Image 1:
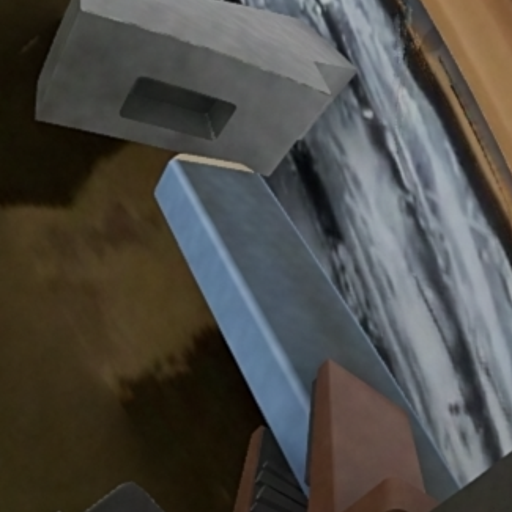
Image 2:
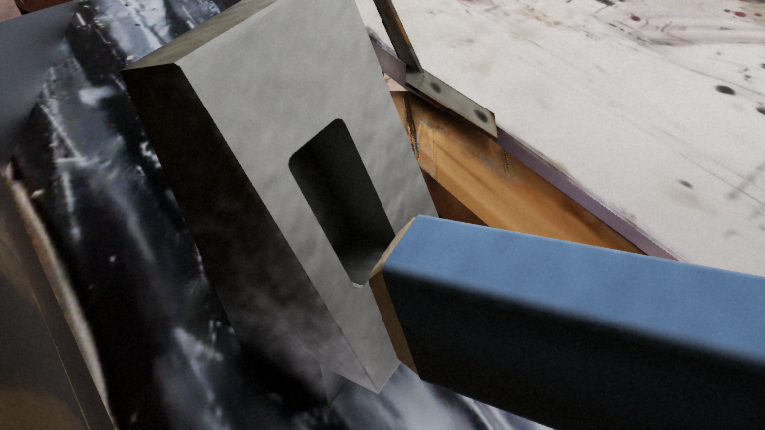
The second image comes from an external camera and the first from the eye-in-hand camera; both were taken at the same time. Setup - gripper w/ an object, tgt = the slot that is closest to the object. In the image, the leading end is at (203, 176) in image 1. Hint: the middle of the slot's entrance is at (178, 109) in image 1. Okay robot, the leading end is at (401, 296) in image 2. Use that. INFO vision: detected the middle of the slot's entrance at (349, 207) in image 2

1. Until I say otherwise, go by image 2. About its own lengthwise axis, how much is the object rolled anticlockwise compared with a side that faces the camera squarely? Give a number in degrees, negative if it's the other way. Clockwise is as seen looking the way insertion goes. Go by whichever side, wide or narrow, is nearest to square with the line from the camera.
-34
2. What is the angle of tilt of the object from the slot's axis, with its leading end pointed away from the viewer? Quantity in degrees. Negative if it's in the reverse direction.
-11
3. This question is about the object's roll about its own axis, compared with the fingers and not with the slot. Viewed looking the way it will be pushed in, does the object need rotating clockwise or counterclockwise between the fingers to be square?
clockwise
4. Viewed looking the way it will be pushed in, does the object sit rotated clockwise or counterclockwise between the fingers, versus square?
counterclockwise
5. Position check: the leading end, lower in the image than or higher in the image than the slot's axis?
Lower
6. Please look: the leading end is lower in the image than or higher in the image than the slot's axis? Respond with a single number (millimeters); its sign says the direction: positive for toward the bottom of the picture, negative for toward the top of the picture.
+16.9
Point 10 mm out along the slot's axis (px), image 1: (182, 126)
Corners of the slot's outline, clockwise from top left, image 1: (138, 74), (239, 105), (214, 141), (117, 116)
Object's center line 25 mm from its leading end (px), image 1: (230, 220)
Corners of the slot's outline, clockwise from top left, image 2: (284, 161), (340, 114), (399, 243), (357, 292)
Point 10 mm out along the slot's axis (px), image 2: (378, 212)
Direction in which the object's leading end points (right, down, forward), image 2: [-0.84, -0.16, 0.53]
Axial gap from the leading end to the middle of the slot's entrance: 20.2 mm
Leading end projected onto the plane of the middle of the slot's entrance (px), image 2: (339, 277)
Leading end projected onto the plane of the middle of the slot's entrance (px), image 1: (194, 141)
